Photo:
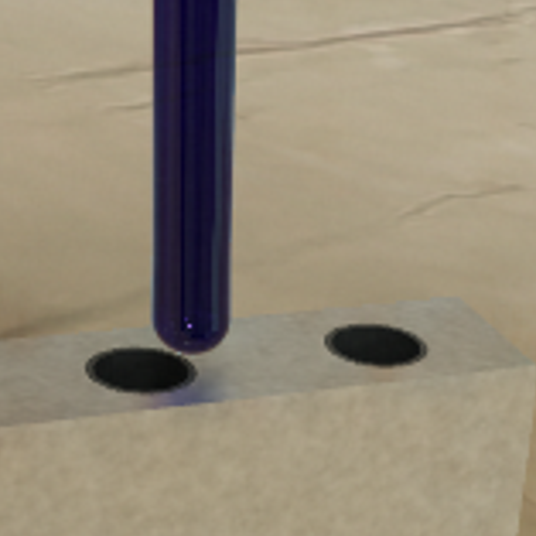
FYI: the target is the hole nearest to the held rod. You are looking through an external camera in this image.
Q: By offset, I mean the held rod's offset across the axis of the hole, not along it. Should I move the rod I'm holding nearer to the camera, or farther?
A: I should move it nearer.
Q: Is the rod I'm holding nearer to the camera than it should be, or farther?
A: It's farther than it should be.
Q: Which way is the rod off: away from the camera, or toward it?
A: away
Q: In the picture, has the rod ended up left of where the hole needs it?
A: No
